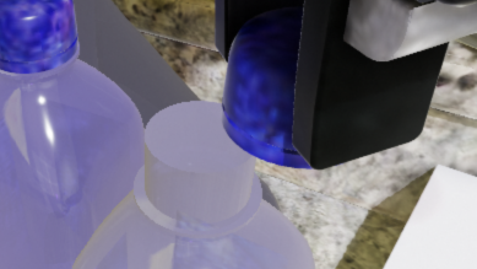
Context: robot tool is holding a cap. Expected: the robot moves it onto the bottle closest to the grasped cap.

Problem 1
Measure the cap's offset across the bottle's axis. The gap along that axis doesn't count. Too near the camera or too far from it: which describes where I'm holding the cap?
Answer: Too near the camera.
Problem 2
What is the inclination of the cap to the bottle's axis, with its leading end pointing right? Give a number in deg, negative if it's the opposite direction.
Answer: -1
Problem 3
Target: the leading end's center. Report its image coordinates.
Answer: (295, 119)
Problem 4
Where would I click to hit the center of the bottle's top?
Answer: (201, 134)
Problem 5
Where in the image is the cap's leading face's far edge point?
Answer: (298, 78)
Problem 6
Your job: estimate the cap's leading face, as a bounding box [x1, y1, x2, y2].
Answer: [221, 77, 373, 169]
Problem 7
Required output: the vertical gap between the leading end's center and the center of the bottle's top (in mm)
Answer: 8 mm
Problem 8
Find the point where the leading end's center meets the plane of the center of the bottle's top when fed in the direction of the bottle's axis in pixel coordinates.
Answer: (288, 149)
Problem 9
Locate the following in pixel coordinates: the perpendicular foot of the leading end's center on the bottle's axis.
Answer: (203, 104)
